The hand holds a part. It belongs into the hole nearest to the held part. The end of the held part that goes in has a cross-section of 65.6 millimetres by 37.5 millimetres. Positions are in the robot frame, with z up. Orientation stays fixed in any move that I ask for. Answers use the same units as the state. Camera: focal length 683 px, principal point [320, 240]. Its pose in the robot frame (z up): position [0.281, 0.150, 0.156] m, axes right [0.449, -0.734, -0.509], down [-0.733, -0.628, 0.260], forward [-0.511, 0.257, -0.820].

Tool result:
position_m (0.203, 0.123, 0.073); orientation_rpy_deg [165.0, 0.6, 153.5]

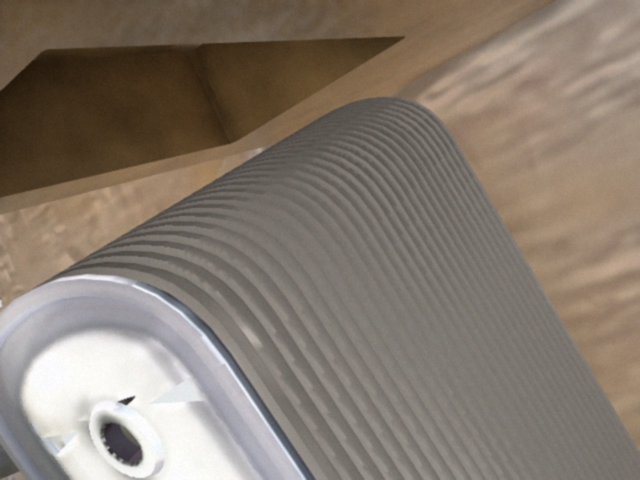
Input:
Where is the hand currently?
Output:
(0.203, 0.123, 0.073)
